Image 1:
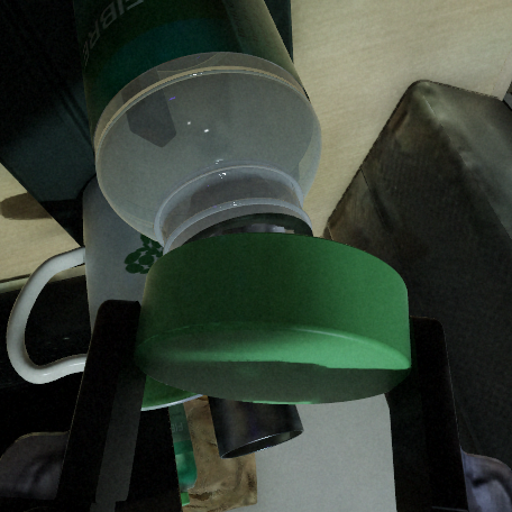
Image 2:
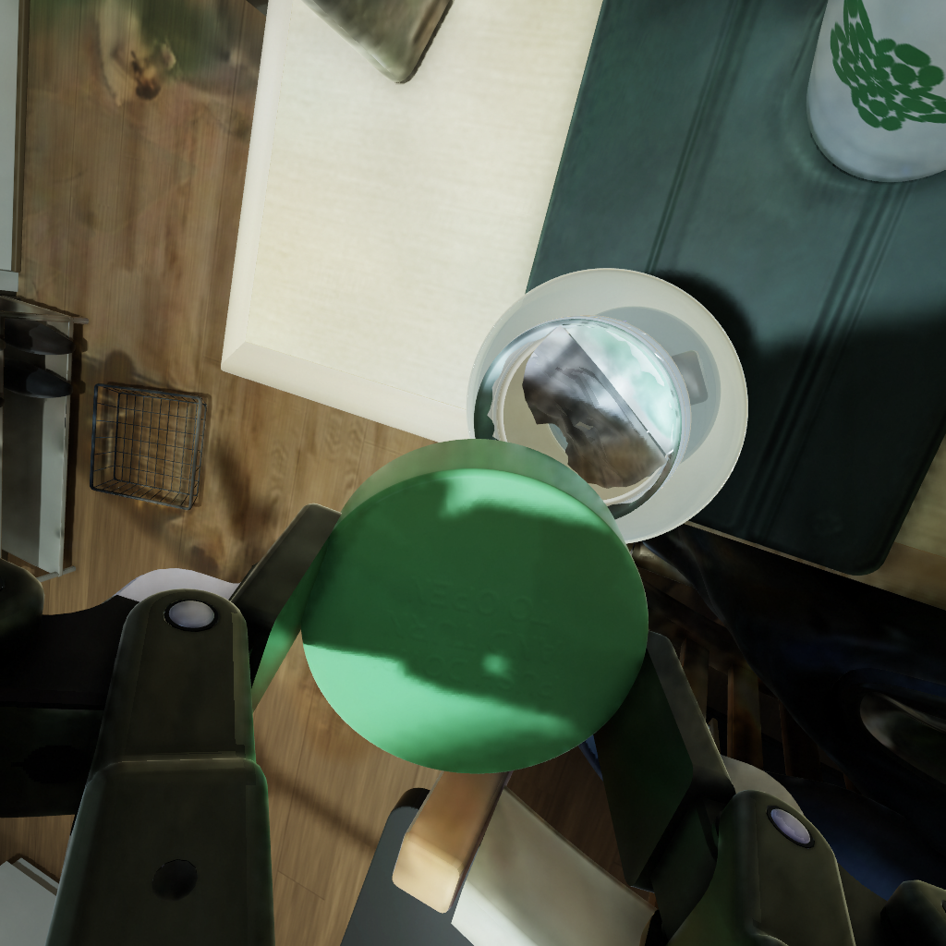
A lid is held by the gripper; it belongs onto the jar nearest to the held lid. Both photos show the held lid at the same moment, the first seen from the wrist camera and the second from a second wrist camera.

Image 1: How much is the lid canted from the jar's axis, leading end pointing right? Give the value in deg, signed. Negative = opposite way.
20

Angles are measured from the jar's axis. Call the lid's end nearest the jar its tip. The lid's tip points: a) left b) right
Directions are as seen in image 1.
b

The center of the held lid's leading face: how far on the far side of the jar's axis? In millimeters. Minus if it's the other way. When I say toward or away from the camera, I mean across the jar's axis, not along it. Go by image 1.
-31.8

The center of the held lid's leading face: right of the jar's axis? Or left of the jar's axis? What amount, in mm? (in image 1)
5.3 mm right

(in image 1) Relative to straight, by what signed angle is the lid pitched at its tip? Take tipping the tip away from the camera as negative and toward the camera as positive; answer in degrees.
-3°

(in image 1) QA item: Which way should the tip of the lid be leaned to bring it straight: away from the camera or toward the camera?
The tip should be leaned 3° toward the camera.

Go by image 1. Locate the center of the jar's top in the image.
(243, 260)

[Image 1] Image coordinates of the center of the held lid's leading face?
(276, 300)

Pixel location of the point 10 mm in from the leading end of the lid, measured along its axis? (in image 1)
(274, 340)

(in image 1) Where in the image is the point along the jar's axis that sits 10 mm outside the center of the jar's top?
(251, 287)

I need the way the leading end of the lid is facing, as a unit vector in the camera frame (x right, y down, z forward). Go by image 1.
[0.05, -0.88, 0.47]

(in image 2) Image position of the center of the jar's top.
(571, 425)

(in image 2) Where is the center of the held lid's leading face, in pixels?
(475, 585)

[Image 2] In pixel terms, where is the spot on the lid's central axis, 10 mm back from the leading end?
(474, 611)

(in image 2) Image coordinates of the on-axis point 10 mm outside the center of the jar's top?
(563, 429)

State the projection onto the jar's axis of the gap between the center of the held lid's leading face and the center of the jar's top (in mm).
29.9

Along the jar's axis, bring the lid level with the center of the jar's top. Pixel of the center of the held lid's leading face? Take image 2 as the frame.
(515, 543)

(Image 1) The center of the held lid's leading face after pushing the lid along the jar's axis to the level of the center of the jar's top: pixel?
(244, 201)
